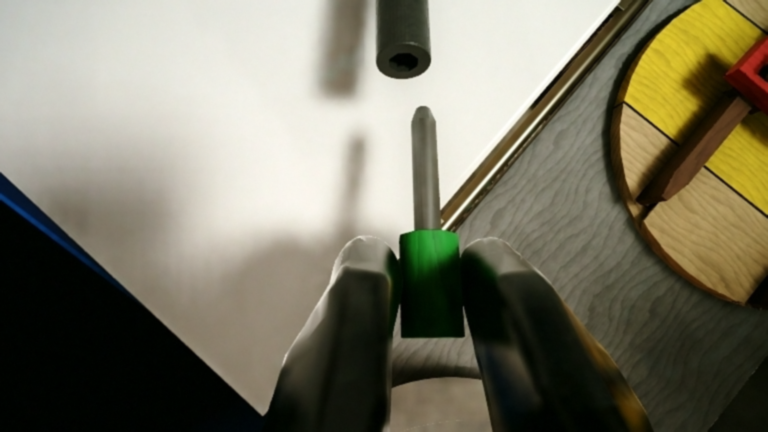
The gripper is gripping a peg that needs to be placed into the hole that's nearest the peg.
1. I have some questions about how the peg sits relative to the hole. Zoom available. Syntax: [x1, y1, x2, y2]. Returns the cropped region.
[330, 0, 520, 190]
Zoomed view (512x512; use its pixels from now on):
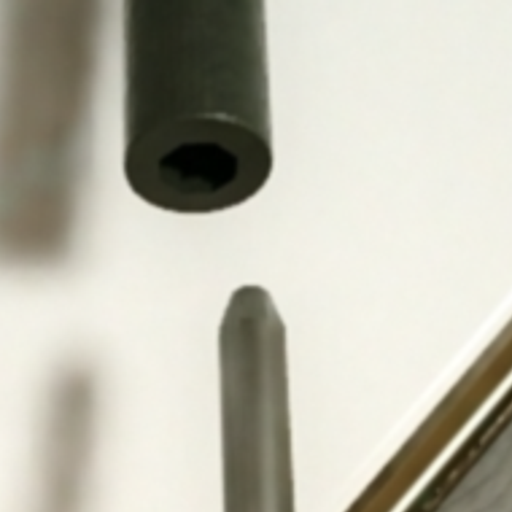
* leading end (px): [249, 293]
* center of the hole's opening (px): [198, 169]
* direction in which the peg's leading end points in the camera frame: [-0.01, -0.95, 0.30]
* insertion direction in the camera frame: [-0.01, -0.96, 0.28]
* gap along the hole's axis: 10.4 mm
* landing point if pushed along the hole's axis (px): [245, 210]
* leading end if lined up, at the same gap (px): [200, 256]

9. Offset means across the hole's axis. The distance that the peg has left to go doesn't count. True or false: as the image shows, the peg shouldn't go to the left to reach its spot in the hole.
False

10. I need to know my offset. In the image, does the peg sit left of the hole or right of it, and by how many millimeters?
Right of it, 5.0 mm

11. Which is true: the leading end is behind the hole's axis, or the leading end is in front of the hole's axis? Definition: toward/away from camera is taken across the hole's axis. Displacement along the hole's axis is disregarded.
behind
